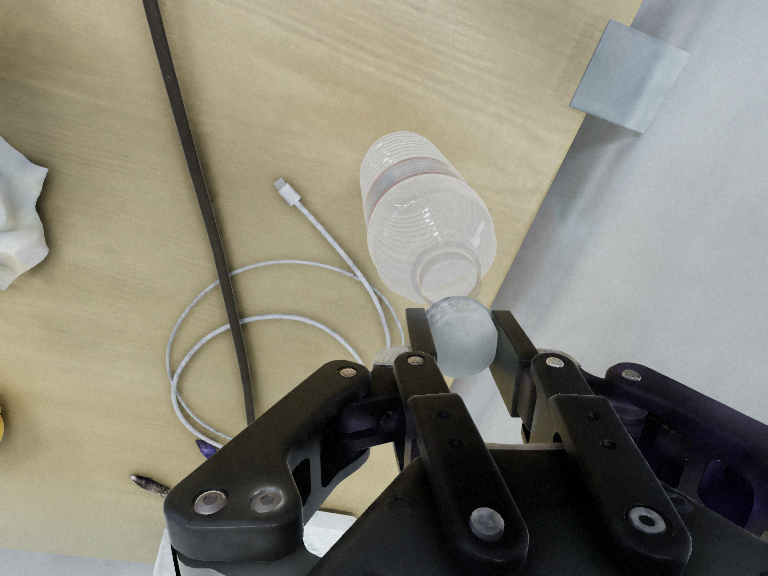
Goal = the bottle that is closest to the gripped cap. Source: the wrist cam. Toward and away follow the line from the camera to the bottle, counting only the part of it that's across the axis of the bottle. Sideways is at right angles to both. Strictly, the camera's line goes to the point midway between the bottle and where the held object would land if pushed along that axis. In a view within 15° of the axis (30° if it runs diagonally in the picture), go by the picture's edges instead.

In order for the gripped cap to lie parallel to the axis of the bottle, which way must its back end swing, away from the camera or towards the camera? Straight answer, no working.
away
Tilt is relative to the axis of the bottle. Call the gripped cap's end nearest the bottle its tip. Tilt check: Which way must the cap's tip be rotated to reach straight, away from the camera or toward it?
The tip must be rotated 8° toward the camera.
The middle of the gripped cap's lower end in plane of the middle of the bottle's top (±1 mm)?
no
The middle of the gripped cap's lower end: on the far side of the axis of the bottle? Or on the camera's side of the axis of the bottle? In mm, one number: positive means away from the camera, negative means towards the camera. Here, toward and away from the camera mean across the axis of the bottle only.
4.1
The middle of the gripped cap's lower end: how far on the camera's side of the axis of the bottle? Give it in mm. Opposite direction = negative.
-4.1
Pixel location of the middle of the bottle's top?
(447,278)
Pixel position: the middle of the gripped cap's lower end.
(455,331)
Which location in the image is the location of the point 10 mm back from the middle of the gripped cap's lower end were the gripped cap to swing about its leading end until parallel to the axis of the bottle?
(462,347)
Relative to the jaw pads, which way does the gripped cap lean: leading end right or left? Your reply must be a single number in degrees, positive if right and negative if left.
-1
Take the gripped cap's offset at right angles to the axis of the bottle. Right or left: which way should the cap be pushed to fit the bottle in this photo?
It should be pushed to the right.
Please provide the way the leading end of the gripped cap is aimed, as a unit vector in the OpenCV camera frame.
[-0.03, -0.36, 0.93]
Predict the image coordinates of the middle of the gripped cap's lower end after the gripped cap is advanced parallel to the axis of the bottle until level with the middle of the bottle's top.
(440,290)
